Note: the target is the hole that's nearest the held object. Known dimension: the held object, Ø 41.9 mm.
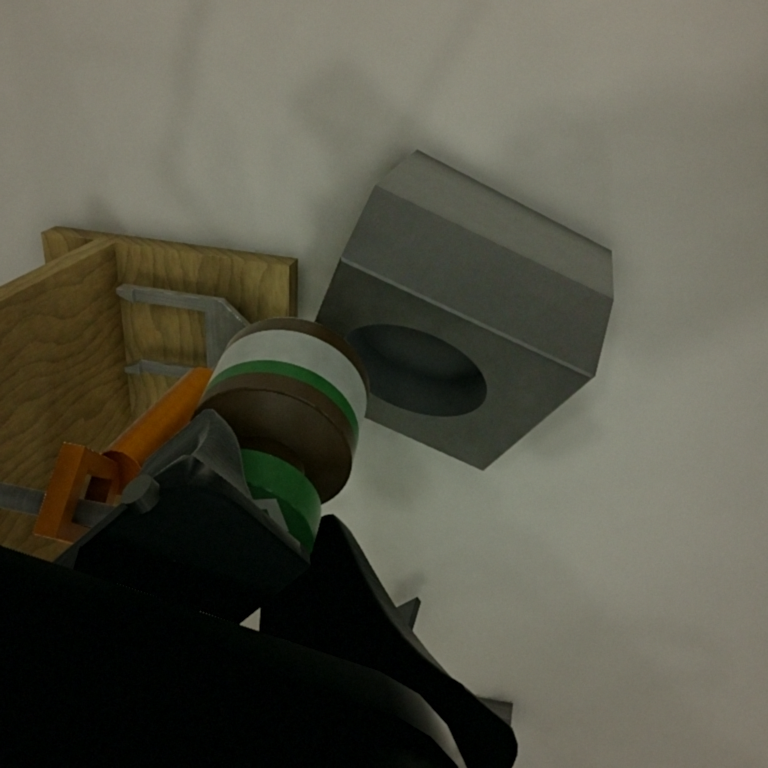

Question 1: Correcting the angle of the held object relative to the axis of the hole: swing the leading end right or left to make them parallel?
right
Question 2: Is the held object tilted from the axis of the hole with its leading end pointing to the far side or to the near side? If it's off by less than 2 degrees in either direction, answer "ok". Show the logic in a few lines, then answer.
If it were straight, the held object would be seen about 63° from end-on
It's seen about 40° from end-on
Its back end leans 63 - 40 = 23° to the near side, so its leading end points to the far side
So: far side
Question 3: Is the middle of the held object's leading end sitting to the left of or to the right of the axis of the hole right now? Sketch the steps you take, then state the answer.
Leading end at (296, 376), hole at (412, 373)
Gap along the axis ≈ 14.1 mm
Pushed straight in, it lands at (315, 337)
Its miss has a component of 103.3 px left
Scale that way ≈ 3.47 px/mm
Offset = 103.3 / 3.47 = 29.8 mm
So: left
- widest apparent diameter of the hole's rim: 154 px
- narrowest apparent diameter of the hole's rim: 79 px
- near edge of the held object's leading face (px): (314, 319)
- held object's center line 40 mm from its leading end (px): (260, 476)
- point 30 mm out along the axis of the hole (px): (377, 462)
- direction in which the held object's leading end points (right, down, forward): [0.13, -0.61, 0.78]
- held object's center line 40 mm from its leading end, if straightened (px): (237, 502)
